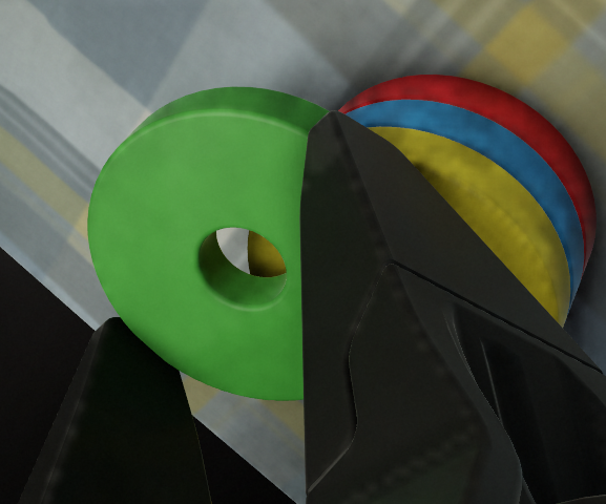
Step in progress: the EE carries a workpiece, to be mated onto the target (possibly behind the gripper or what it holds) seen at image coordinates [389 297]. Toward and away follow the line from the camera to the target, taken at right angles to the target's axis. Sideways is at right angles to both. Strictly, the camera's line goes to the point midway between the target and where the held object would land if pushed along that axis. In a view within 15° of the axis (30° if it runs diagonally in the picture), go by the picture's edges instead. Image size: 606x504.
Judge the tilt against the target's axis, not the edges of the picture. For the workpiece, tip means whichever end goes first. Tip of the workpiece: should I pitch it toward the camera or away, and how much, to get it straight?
Toward, 9°
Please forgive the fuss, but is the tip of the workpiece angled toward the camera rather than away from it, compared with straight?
No
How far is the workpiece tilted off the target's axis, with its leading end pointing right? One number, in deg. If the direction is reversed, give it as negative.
-6
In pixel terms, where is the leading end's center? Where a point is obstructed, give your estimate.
(259, 238)
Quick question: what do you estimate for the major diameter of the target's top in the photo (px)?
333
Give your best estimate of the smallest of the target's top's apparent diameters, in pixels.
241
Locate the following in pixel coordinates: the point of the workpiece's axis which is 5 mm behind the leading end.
(247, 257)
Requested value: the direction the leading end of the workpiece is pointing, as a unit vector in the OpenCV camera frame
[0.34, -0.52, 0.79]
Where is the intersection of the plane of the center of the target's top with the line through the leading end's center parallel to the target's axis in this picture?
(274, 220)
